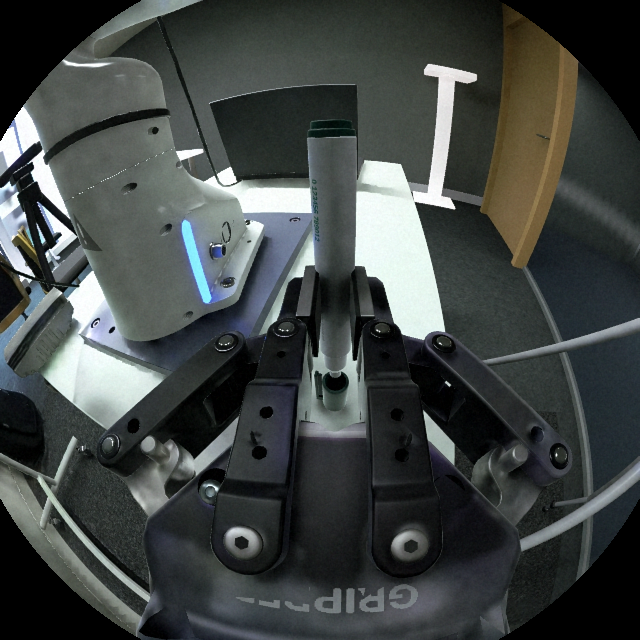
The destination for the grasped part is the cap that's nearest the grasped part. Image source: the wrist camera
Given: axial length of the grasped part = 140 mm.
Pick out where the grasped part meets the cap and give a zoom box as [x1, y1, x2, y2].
[280, 310, 380, 410]
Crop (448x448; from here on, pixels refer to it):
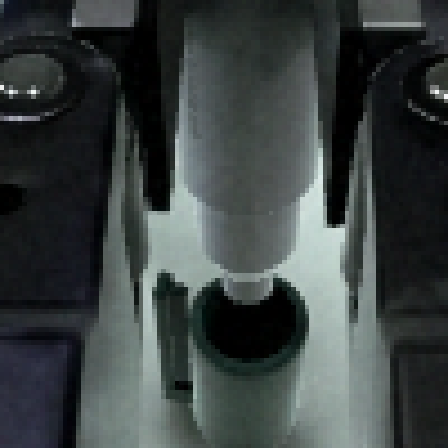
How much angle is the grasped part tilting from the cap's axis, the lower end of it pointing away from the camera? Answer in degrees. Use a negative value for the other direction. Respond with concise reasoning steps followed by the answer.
Lower end at (247, 300)
50 mm back along its center line: (248, 42)
If it were straight, that would be at (248, 72)
The difference has a component of 31.9 px farther from the camera
At about 6.77 px/mm, that's 31.9 / 6.77 = 4.7 mm
Its back end leans asin(4.7 / 50) = 5° that way, so its lower end points closer to the camera
=> -5
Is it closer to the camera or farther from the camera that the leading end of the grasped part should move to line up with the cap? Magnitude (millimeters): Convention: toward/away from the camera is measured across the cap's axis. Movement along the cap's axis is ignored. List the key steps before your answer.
Lower end at (247, 300), cap at (249, 318)
Gap along the axis ≈ 2.0 mm
Pushed straight in, it lands at (247, 307)
Its miss has a component of 12.0 px farther from the camera
Scale that way ≈ 5.99 px/mm
Offset = 12.0 / 5.99 = 2.0 mm
=> Closer, 2.0 mm
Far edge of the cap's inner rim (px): (249, 277)
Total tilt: 5°
